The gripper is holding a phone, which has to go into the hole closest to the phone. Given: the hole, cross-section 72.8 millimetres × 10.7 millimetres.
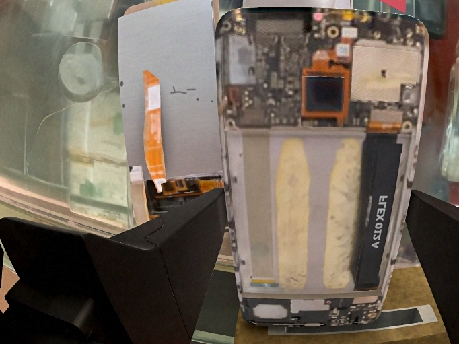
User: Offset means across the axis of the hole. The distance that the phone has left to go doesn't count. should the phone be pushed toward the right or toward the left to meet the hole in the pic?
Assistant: toward the right
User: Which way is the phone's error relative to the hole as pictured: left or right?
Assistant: Left
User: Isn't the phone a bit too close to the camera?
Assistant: Yes
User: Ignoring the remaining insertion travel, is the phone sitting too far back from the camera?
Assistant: No.
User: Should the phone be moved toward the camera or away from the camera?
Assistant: away from the camera
